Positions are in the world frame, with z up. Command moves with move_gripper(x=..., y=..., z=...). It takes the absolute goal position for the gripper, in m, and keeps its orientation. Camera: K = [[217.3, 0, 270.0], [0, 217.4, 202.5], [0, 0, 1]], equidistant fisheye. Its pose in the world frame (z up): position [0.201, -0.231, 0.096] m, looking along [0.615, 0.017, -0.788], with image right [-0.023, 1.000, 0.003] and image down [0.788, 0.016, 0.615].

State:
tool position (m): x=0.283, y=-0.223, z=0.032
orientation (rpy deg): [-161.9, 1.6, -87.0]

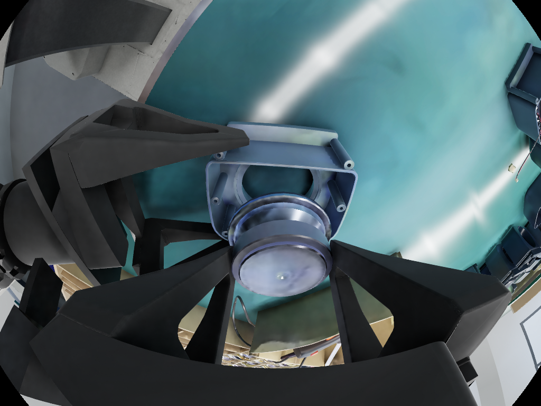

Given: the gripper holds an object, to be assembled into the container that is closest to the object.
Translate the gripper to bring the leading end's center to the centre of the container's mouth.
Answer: move_gripper(x=0.280, y=-0.223, z=0.018)

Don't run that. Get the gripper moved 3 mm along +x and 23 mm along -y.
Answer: move_gripper(x=0.286, y=-0.246, z=0.032)
